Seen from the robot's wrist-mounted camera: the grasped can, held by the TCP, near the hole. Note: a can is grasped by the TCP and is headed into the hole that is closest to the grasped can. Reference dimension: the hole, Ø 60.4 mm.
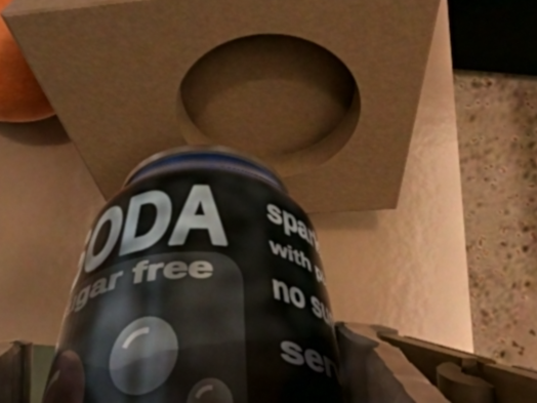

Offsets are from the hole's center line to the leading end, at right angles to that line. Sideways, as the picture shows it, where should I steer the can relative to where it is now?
Further right
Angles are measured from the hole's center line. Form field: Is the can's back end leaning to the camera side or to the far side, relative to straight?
The back end leans 3° to the camera side.
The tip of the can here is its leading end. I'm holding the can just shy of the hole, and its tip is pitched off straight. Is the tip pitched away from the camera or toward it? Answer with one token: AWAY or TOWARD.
AWAY
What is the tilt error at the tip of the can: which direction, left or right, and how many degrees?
Left, 3°
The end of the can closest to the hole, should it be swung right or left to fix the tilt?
It should be swung right.
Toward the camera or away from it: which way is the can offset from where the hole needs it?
Away
